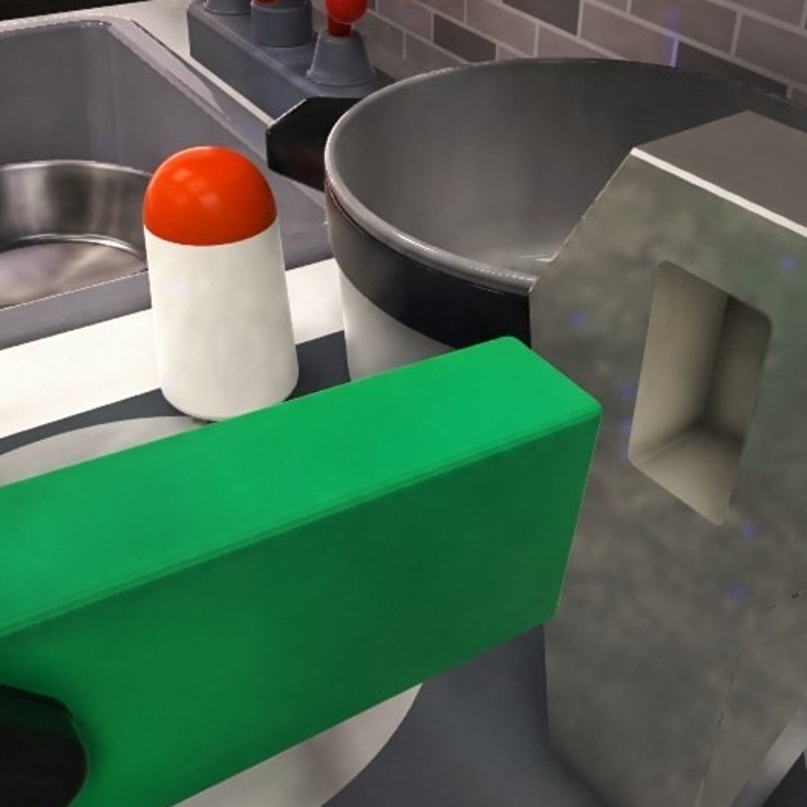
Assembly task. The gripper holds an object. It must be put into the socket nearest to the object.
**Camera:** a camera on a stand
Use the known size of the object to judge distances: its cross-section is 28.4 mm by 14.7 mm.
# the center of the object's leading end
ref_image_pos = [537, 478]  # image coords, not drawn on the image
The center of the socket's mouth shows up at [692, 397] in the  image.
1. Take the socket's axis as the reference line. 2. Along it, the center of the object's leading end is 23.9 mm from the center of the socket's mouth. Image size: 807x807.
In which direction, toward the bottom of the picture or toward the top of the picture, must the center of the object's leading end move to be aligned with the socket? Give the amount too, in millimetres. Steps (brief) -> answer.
Leading end at [537, 478], socket at [692, 397]
Gap along the axis ≈ 23.9 mm
Pushed straight in, it lands at [691, 398]
Its miss has a component of 0.9 px toward the bottom of the picture
Scale that way ≈ 8.73 px/mm
Offset = 0.9 / 8.73 = 0.1 mm
Answer: up, 0.1 mm
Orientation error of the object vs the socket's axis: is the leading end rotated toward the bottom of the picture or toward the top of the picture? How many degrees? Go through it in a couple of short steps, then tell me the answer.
Leading end at [537, 478]
50 mm back along its center line: [49, 672]
If it were straight, that would be at [66, 723]
The difference has a component of 52.3 px toward the top of the picture
At about 12.74 px/mm, that's 52.3 / 12.74 = 4.1 mm
Its rear end leans asin(4.1 / 50) = 5° that way, so its leading end points toward the bottom of the picture
Answer: down, 5°
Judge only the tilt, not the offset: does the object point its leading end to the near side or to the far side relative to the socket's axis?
far side
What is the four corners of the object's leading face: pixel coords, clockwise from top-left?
[512, 328], [611, 404], [560, 620], [478, 537]
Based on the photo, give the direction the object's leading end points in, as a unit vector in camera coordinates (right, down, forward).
[0.80, -0.26, 0.53]
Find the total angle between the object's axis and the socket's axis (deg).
5°
